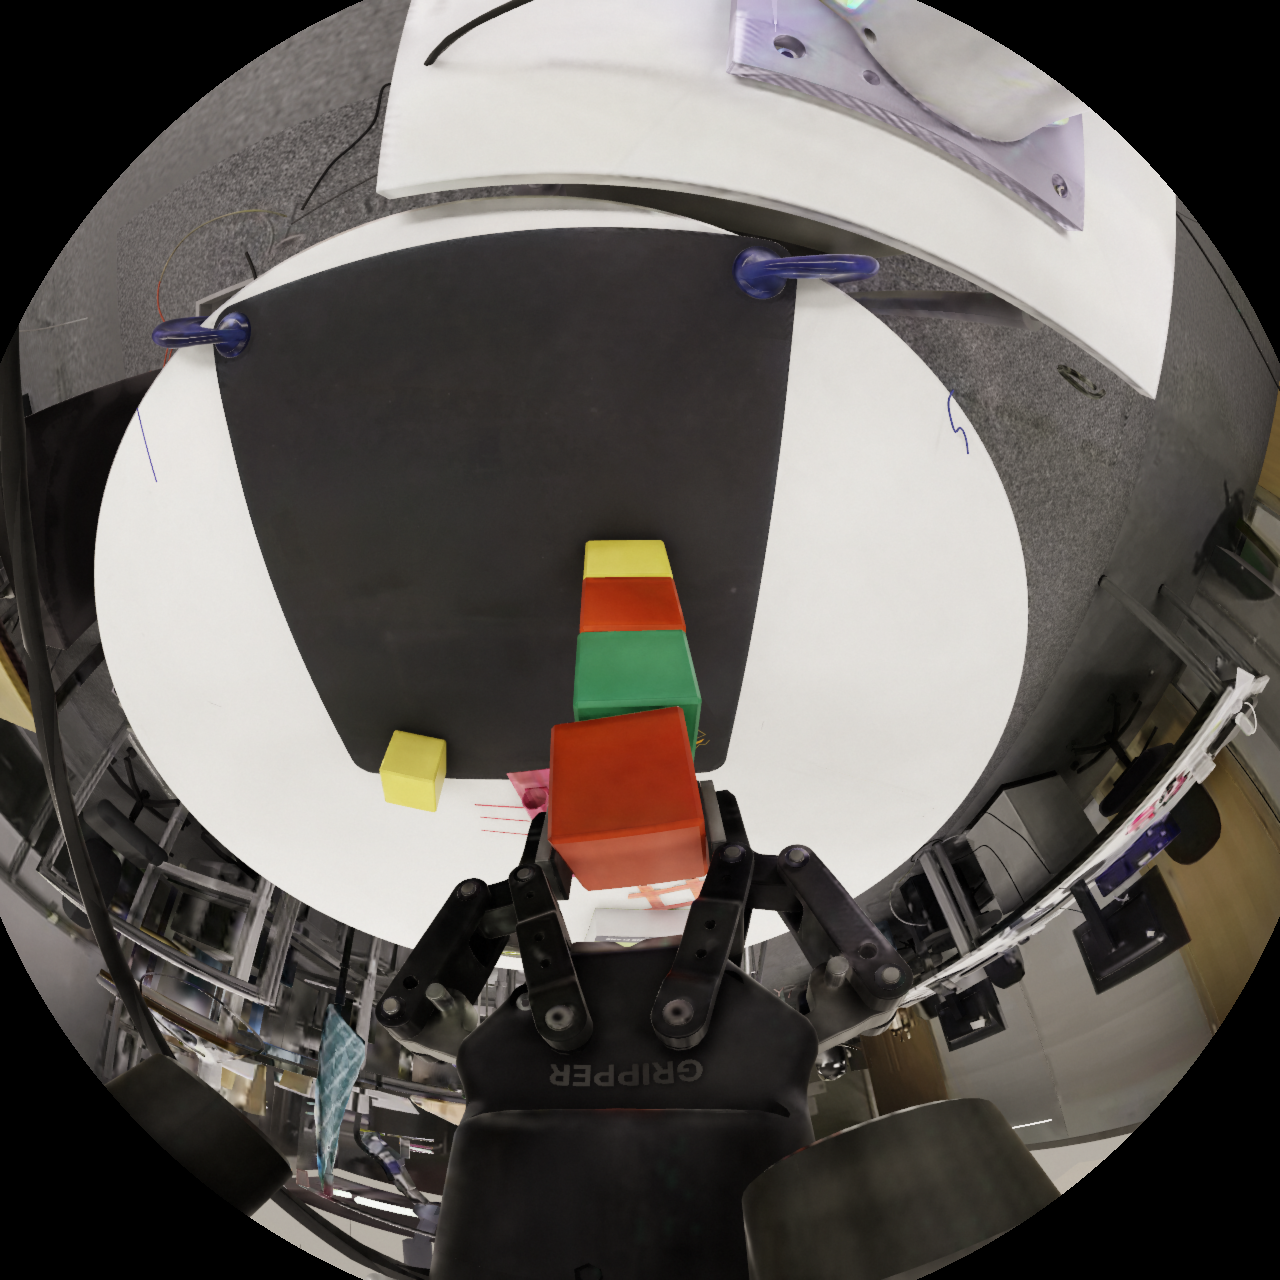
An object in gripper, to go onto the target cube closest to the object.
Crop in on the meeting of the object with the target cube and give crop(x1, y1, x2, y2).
crop(500, 670, 740, 910)
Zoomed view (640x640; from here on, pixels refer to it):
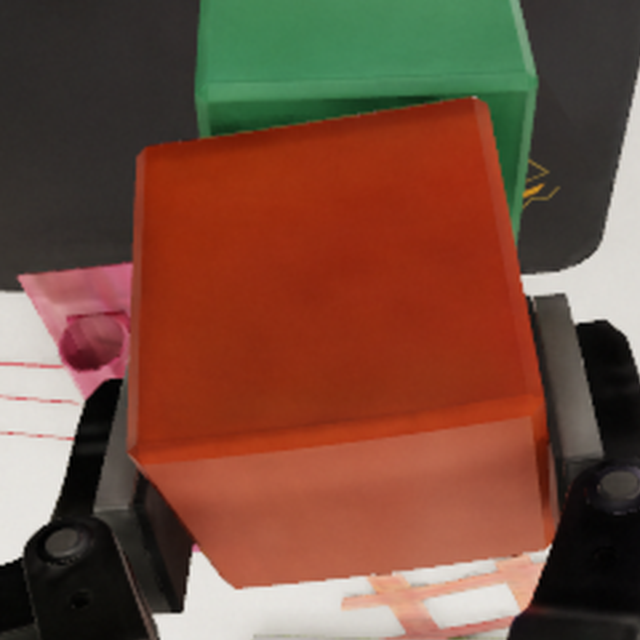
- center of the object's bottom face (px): x=337, y=216
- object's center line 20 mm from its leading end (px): x=345, y=327
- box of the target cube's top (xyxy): [198, 84, 537, 303]
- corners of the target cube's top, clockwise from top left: x=198, y=98, x=537, y=84, x=509, y=290, x=223, y=303
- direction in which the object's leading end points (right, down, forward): [-0.08, -0.65, 0.75]
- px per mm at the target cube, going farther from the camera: 4.2
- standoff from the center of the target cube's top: 2 mm
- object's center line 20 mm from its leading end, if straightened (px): x=344, y=321
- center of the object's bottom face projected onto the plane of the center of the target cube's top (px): x=336, y=204
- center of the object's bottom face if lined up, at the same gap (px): x=369, y=216
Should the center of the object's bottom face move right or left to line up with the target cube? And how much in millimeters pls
5 mm right
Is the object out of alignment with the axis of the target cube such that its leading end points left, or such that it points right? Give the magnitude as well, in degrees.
0.4° left
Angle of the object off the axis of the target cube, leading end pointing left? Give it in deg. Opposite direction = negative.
+0.4
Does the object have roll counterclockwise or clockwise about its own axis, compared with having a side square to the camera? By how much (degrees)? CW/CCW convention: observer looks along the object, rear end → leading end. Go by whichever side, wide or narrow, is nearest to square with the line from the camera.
7.3° counterclockwise
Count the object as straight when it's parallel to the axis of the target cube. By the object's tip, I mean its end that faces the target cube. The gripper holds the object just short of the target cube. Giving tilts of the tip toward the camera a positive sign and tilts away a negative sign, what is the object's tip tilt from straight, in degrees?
+4.8°
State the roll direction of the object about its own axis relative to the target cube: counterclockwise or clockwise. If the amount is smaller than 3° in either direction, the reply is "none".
counterclockwise
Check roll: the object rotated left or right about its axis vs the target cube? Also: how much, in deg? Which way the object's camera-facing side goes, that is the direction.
9.5° left
